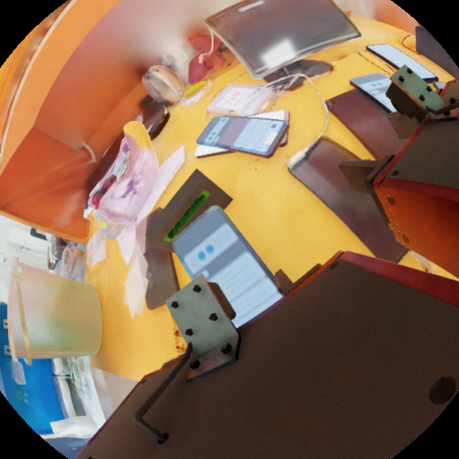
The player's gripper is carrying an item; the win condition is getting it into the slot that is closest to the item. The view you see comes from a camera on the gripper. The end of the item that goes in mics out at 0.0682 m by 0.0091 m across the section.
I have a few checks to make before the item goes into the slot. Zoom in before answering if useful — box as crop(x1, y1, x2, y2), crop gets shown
crop(80, 90, 310, 320)
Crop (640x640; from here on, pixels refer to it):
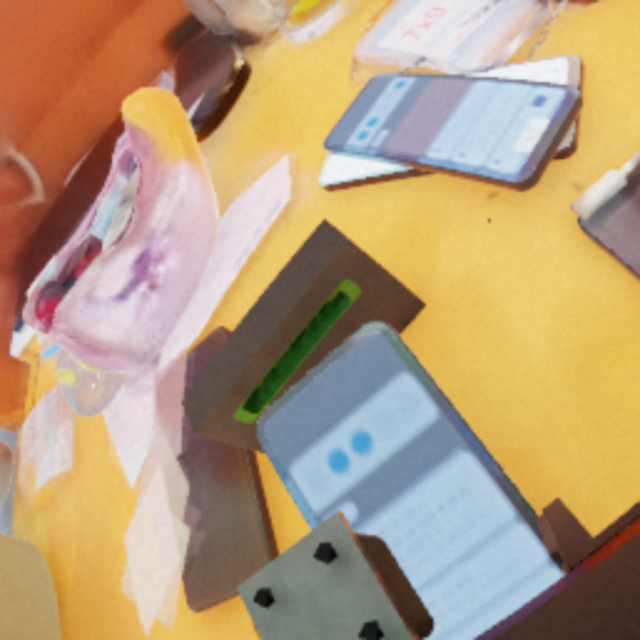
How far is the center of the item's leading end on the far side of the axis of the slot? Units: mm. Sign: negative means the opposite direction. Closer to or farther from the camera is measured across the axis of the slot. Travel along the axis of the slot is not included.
-16.3
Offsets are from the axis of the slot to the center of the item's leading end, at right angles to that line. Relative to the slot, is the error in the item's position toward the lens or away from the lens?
Toward the lens
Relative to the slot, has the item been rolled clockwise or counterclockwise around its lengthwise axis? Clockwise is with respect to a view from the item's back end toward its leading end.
Clockwise
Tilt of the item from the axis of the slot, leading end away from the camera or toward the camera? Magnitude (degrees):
14° toward
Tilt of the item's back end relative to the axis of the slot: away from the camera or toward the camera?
Away
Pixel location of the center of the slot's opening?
(295, 354)
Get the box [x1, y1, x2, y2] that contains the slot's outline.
[240, 288, 353, 415]
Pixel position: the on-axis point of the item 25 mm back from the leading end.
(349, 421)
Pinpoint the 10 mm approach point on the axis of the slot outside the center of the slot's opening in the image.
(304, 367)
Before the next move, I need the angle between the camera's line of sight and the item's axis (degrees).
62
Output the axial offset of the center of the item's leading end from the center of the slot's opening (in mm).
30.3
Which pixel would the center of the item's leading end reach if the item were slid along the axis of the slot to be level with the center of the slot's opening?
(284, 328)
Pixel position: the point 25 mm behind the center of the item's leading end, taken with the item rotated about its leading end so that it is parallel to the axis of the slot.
(346, 413)
